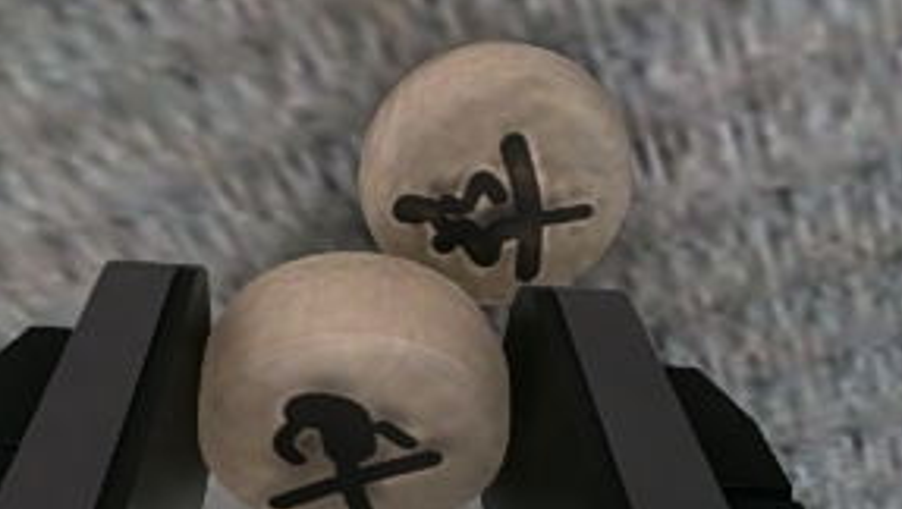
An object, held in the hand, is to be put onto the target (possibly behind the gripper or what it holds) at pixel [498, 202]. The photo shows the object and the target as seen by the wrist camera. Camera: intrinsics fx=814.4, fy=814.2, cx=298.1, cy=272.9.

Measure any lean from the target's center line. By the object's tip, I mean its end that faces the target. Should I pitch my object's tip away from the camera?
Yes.
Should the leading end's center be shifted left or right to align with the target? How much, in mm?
14 mm right
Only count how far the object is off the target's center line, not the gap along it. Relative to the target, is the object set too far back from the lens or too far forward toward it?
Too far back from the lens, 7 mm.
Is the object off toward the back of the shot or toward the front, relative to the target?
Toward the back
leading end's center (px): [352, 352]
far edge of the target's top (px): [507, 310]
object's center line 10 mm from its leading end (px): [350, 447]
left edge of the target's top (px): [367, 220]
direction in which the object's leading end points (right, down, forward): [0.06, -0.65, 0.75]
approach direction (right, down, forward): [0.07, -0.51, 0.86]
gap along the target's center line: 11 mm
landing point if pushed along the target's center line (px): [353, 283]
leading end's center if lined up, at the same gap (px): [518, 264]
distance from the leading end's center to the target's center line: 16 mm
